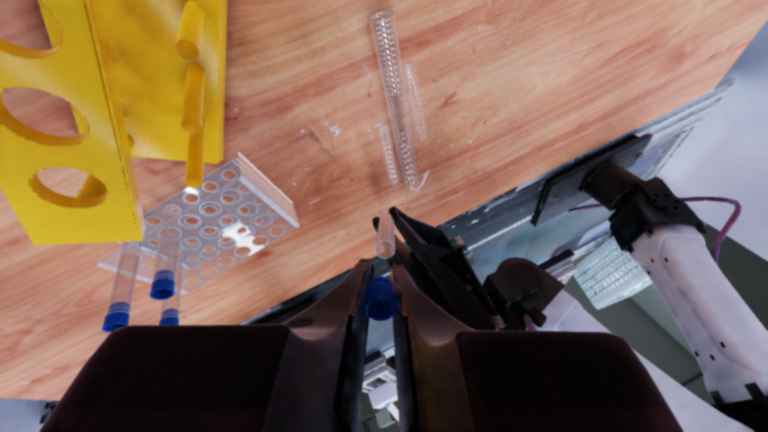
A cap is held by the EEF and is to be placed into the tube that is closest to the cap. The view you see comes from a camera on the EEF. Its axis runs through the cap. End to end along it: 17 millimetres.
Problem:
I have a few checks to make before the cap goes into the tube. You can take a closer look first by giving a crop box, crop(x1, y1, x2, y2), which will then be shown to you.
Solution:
crop(350, 230, 450, 330)
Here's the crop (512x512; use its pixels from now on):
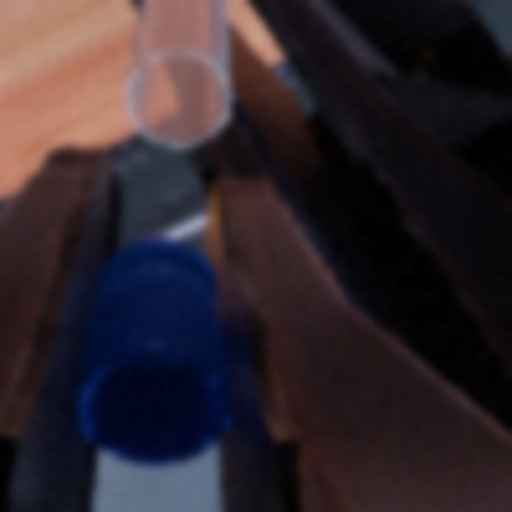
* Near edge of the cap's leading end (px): (161, 227)
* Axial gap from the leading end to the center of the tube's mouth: 32.5 mm
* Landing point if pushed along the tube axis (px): (169, 124)
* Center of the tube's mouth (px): (178, 99)
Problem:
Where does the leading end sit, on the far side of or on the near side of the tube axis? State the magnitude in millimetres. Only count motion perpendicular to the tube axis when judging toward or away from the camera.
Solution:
3.2 mm to the far side
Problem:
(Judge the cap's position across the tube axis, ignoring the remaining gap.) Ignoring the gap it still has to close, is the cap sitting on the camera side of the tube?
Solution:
No
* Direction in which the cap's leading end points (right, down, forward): [0.02, -0.46, 0.89]
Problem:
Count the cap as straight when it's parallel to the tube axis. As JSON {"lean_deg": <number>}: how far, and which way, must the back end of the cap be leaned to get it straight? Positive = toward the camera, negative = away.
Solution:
{"lean_deg": 10.2}
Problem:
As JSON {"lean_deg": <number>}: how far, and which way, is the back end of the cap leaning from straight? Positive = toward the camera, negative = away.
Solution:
{"lean_deg": -10.2}
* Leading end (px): (158, 274)
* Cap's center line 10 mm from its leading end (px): (155, 352)
